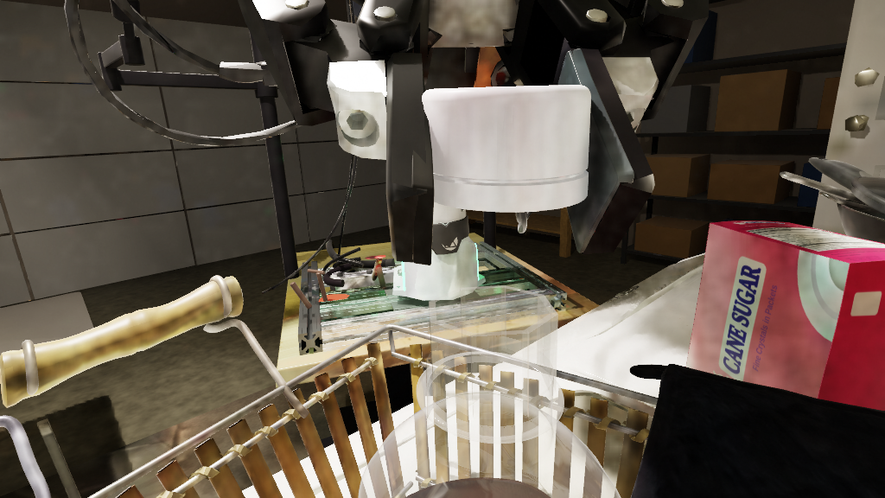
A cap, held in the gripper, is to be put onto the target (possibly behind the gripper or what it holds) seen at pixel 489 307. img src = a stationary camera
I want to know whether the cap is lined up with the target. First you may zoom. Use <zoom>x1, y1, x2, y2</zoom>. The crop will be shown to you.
<zoom>330, 90, 680, 440</zoom>
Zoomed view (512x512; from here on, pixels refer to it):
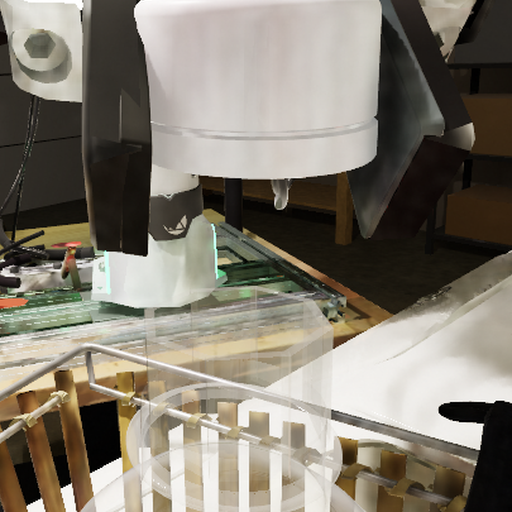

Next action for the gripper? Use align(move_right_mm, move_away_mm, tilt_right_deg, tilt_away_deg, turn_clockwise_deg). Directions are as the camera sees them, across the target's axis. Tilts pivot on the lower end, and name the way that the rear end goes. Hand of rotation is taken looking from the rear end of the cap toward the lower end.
align(-2.8, -3.9, -2, 4, 0)

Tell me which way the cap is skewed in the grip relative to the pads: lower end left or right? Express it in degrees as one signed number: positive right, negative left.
+1

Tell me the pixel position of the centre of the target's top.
(233, 318)

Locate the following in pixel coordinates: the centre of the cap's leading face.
(251, 149)

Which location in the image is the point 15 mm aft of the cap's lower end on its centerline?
(254, 33)

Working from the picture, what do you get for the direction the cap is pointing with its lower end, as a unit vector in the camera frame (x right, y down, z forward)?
[0.03, 0.94, 0.34]

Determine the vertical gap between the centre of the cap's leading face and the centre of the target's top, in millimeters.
22.7 mm

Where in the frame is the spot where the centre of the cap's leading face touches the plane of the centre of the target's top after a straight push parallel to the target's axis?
(253, 307)

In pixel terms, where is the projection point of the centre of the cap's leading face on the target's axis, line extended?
(230, 154)
